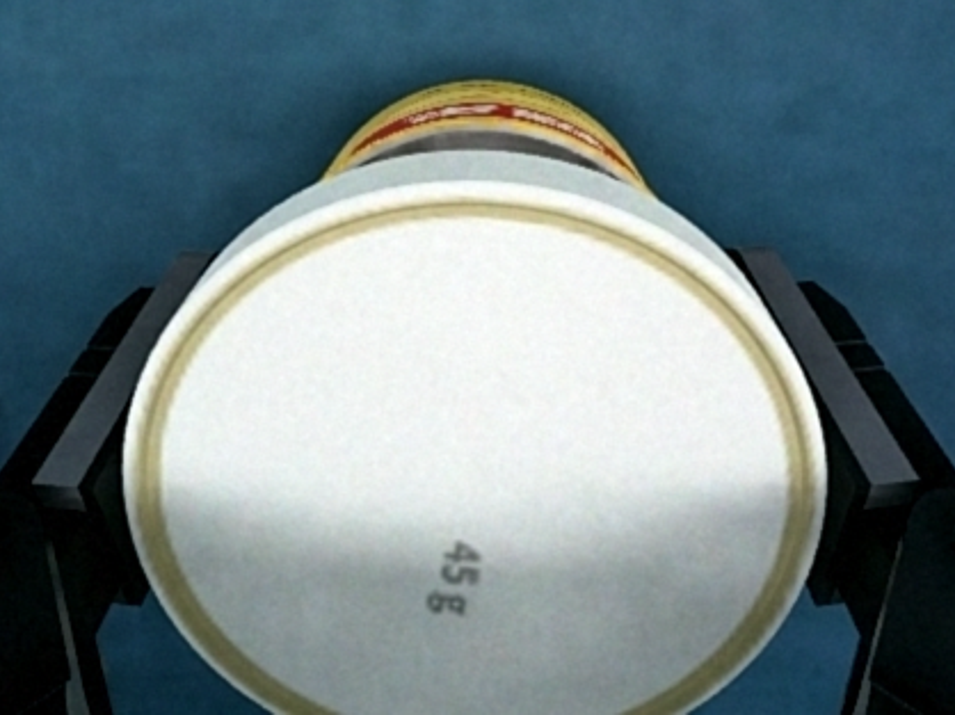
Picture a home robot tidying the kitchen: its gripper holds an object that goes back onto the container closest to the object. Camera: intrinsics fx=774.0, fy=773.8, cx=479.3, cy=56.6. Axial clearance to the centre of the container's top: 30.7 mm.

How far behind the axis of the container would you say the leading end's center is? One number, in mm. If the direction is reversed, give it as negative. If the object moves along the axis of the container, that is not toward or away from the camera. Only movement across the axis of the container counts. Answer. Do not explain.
-3.4

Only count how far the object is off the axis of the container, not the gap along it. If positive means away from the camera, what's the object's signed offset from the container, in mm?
-3.4 mm

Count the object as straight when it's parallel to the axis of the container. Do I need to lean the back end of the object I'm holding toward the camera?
Yes.

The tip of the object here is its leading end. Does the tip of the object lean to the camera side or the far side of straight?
It leans to the camera side, by 5.2°.

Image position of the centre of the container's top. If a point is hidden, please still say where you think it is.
(479, 341)

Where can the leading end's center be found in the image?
(473, 449)

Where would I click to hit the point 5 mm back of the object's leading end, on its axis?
(472, 481)

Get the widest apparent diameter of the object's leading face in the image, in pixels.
640

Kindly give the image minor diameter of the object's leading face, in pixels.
541

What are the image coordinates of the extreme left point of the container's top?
(251, 333)

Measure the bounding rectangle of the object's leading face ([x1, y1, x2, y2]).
[155, 151, 796, 692]

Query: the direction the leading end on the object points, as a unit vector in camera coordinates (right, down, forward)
[0.02, -0.24, 0.97]

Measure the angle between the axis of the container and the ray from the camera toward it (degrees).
29.1

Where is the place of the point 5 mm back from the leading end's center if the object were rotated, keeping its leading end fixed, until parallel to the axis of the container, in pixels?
(472, 478)

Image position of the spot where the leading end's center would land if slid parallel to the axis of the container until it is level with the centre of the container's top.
(478, 321)
